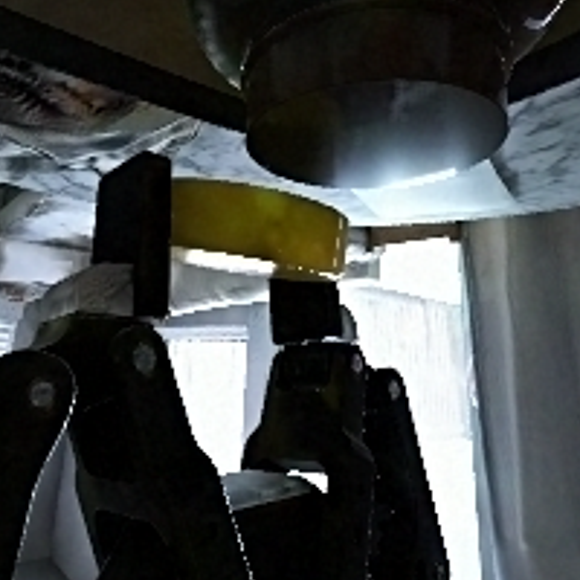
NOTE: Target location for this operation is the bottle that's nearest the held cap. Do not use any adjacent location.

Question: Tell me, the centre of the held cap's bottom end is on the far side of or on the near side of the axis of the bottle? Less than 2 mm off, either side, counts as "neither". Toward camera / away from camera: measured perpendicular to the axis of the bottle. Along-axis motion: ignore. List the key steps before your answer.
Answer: Leading end at (240, 208), bottle at (367, 149)
Gap along the axis ≈ 4.3 mm
Pushed straight on, it lands at (240, 193)
Its miss has a component of 45.0 px to the far side
Scale that way ≈ 1.57 px/mm
Offset = 45.0 / 1.57 = 28.7 mm
So: Far side
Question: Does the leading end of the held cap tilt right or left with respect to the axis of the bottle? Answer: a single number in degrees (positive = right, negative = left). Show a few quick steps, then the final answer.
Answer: Leading end at (240, 208)
10 mm back along its center line: (233, 245)
If it were straight, that would be at (237, 245)
The difference has a component of 4.5 px left
At about 3.8 px/mm, that's 4.5 / 3.8 = 1.2 mm
Its rear end leans asin(1.2 / 10) = 7° that way, so its leading end points right
So: +7
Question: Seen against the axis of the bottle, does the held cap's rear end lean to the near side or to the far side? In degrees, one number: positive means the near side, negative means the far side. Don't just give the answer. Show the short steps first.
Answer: If it were straight, the held cap would be seen about 73° from end-on
It's seen about 79° from end-on
Its rear end leans 79 - 73 = 6° to the far side, so its leading end points to the near side
So: -6
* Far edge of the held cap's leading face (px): (250, 228)
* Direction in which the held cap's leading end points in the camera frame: [0.17, -0.97, 0.19]
